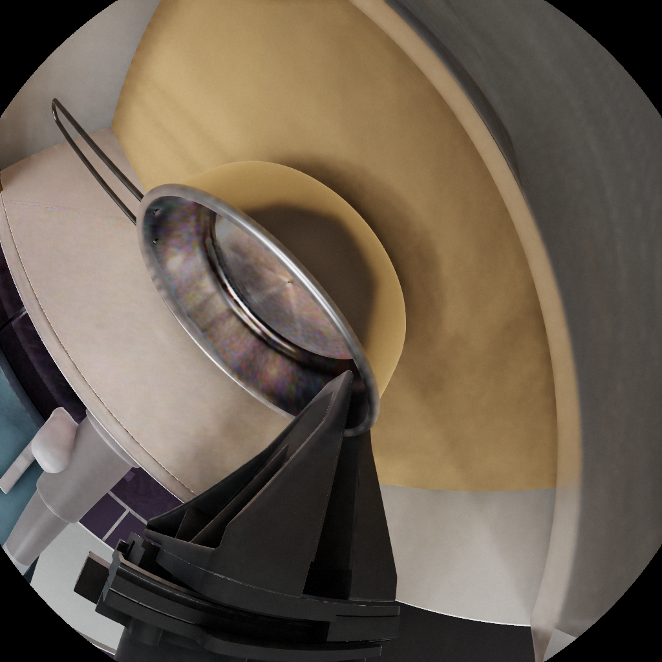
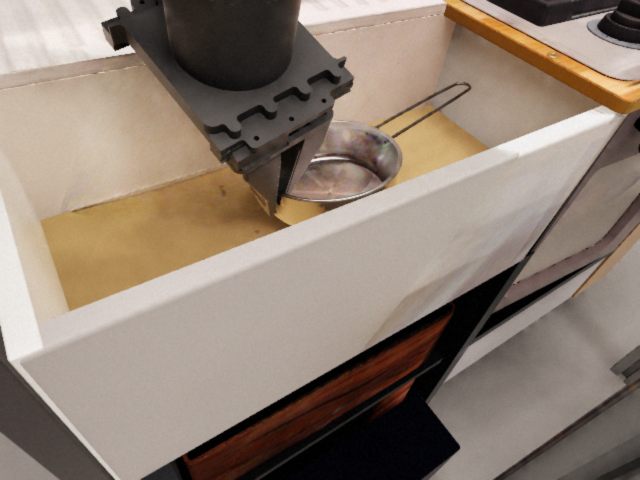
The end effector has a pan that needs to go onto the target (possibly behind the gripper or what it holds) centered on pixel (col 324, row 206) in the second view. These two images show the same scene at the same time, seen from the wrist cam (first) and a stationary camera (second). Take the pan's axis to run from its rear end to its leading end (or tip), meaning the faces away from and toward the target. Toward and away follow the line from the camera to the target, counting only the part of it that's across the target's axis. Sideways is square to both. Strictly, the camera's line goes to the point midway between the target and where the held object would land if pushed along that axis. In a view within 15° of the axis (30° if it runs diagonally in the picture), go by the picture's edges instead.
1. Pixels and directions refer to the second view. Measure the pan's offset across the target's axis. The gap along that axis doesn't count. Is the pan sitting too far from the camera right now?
Yes
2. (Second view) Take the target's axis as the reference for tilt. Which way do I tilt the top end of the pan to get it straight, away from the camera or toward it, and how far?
Toward the camera, 4 degrees
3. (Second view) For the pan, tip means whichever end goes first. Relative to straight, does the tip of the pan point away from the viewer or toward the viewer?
toward
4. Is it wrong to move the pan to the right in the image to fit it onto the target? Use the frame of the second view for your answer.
Yes
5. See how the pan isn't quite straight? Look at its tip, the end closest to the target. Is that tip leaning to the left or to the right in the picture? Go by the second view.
Right
